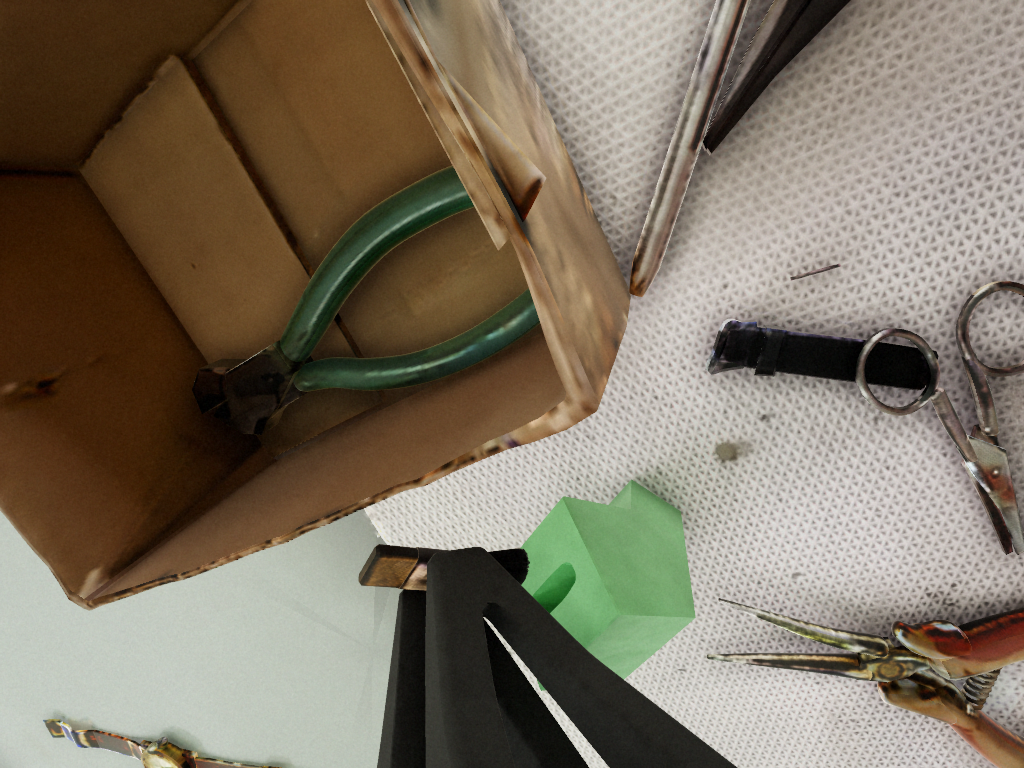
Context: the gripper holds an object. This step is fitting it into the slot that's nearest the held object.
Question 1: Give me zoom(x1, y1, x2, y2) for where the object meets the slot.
zoom(280, 408, 640, 768)
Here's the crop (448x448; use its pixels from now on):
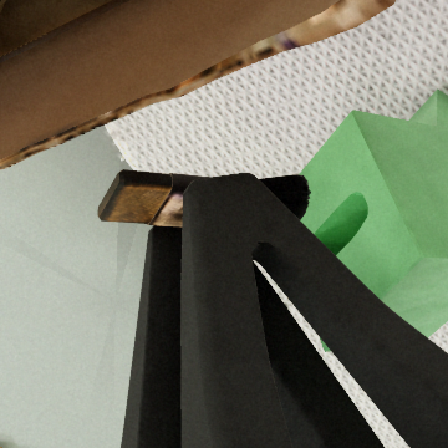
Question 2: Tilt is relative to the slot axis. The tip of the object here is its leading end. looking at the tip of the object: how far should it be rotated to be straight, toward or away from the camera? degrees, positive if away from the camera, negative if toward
+3°
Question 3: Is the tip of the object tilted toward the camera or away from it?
toward
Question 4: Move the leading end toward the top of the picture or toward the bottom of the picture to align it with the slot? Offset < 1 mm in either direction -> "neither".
down
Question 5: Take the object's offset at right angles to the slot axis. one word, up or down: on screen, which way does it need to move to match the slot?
down
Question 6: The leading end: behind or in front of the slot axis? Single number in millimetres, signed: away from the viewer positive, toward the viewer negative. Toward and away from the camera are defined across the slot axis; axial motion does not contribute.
-7
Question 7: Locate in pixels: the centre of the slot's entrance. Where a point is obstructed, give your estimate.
x=337, y=230
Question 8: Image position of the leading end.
x=300, y=210
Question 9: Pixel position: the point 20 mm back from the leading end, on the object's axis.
x=214, y=204
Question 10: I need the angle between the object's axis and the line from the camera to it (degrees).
56
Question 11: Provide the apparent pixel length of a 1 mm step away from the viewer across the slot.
2.8
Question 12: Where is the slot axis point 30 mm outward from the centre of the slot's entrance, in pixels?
x=224, y=223
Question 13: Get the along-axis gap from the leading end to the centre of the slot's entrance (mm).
16
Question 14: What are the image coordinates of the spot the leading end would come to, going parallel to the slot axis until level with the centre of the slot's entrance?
x=358, y=215
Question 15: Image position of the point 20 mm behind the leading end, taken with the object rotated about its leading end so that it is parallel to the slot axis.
x=216, y=203
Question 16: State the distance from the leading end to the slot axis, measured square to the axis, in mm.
8
